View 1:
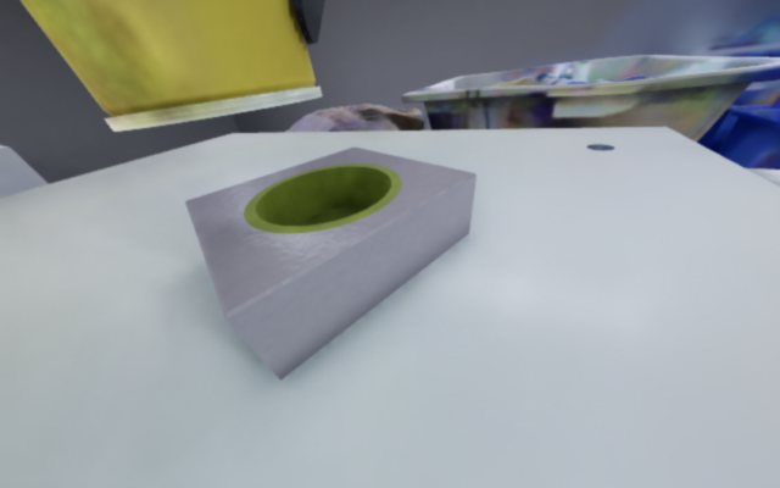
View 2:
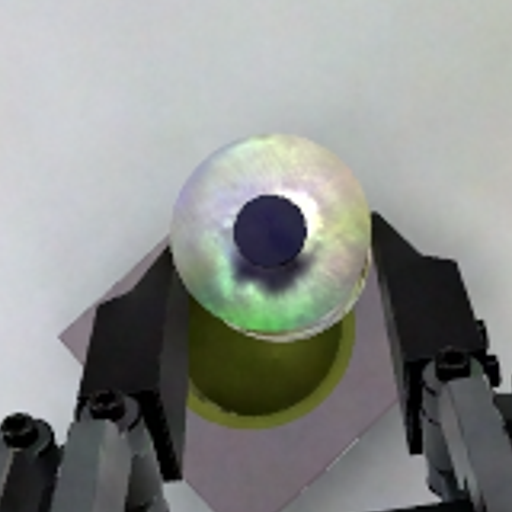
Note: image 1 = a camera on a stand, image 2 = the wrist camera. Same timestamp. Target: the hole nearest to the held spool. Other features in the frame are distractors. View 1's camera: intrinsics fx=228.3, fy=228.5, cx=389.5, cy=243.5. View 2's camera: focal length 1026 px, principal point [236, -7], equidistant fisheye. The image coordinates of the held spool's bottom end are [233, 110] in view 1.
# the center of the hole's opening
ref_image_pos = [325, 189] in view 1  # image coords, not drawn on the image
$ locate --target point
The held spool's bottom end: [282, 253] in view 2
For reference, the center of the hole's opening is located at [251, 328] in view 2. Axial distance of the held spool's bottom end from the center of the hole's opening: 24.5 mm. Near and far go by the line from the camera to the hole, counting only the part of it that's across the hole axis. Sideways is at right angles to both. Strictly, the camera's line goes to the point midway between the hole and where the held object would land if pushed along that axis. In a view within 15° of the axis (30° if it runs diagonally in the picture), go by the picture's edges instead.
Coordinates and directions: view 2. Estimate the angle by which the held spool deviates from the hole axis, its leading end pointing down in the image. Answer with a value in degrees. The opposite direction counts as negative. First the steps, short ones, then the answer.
Leading end at [282, 253]
20 mm back along its center line: [273, 237]
If it were straight, that would be at [271, 236]
The difference has a component of 1.6 px down in the image
At about 5.06 px/mm, that's 1.6 / 5.06 = 0.3 mm
Its tail end leans asin(0.3 / 20) = 1° that way, so its leading end points up in the image
=> -1
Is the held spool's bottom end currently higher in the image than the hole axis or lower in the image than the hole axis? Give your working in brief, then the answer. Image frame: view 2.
Leading end at [282, 253], hole at [251, 328]
Gap along the axis ≈ 24.5 mm
Pushed straight in, it lands at [292, 271]
Its miss has a component of 55.7 px up in the image
Scale that way ≈ 4.2 px/mm
Offset = 55.7 / 4.2 = 13.3 mm
=> higher
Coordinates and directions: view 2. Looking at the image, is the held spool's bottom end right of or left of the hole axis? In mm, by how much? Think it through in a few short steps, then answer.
Leading end at [282, 253], hole at [251, 328]
Gap along the axis ≈ 24.5 mm
Pushed straight in, it lands at [292, 271]
Its miss has a component of 41.4 px right
Scale that way ≈ 4.27 px/mm
Offset = 41.4 / 4.27 = 9.7 mm
=> 9.7 mm right
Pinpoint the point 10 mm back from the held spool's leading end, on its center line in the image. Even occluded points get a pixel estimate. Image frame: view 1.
[204, 48]
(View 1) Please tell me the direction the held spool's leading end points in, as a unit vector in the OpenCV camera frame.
[0.13, 0.80, 0.59]
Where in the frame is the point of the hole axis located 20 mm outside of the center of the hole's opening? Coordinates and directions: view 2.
[239, 318]
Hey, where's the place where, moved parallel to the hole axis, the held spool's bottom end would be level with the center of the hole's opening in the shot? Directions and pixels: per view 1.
[279, 213]
